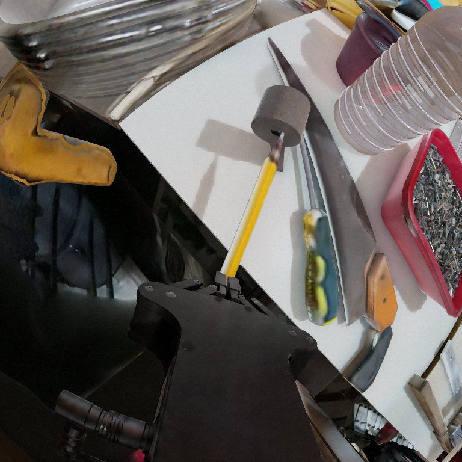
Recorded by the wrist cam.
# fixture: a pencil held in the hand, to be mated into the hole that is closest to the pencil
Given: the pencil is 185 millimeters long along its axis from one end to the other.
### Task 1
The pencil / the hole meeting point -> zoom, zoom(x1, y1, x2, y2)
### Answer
zoom(230, 80, 330, 180)
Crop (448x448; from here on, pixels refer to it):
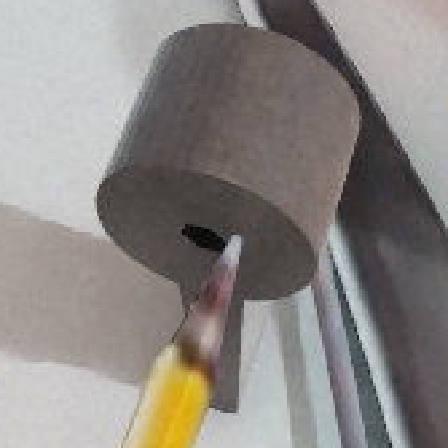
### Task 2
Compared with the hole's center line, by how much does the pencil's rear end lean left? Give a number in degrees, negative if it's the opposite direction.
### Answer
2
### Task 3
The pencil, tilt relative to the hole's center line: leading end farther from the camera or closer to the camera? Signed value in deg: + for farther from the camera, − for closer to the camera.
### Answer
-6
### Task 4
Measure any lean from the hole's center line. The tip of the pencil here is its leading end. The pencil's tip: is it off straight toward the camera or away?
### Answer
Toward, by 6°.
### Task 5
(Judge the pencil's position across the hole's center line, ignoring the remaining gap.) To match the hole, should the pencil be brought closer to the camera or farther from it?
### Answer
Farther
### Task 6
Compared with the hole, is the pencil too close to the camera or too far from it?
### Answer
Too close
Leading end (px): (237, 237)
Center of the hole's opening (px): (204, 238)
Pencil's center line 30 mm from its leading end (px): (175, 399)
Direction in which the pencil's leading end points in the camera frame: [0.37, -0.93, -0.03]
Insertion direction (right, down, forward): [0.35, -0.93, 0.08]
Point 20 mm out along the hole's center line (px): (169, 338)
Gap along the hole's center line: 0.8 mm
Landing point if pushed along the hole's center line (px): (238, 233)
